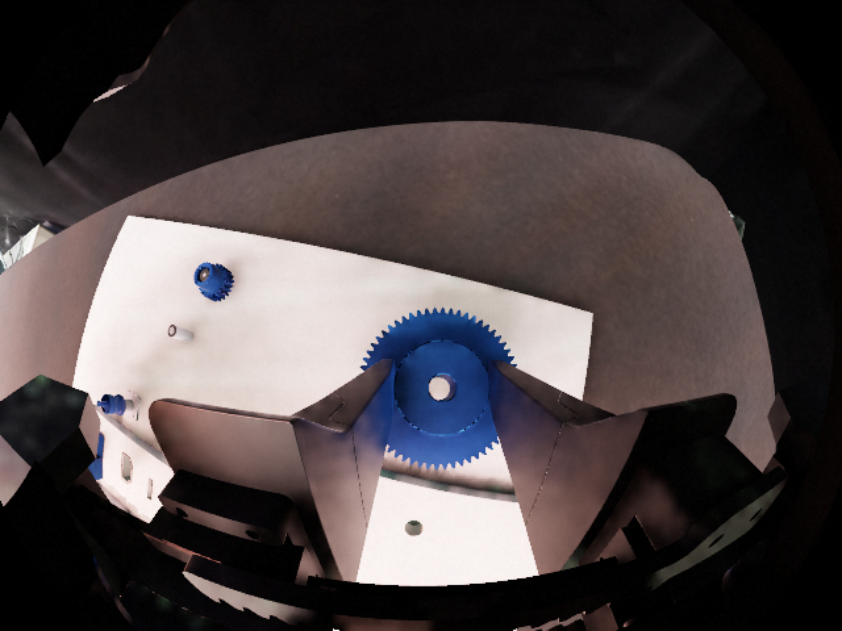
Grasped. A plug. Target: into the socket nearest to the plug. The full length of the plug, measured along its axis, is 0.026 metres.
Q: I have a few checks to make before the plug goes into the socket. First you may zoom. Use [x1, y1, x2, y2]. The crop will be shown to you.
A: [20, 380, 160, 520]
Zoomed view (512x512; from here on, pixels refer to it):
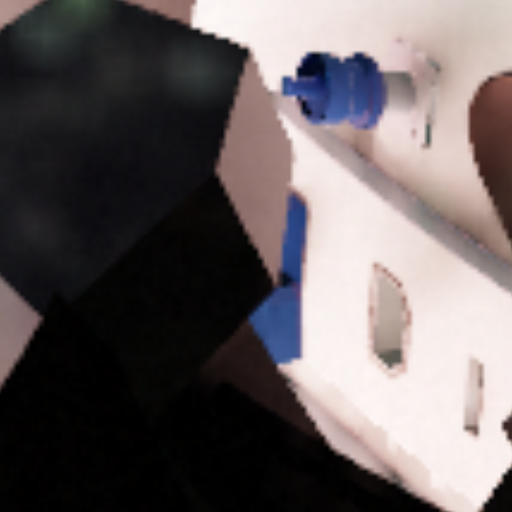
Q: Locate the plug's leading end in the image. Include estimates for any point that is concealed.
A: x=292, y=317
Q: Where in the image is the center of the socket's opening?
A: x=388, y=325
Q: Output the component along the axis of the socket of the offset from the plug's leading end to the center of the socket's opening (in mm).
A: 21 mm
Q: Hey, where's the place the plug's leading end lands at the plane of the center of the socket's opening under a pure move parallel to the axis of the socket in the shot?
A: x=370, y=307
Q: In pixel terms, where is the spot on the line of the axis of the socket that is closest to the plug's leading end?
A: x=309, y=337
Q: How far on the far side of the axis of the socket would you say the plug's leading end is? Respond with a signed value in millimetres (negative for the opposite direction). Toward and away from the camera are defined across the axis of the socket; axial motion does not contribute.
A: 5
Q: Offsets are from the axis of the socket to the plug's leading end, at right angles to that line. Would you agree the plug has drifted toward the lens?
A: No
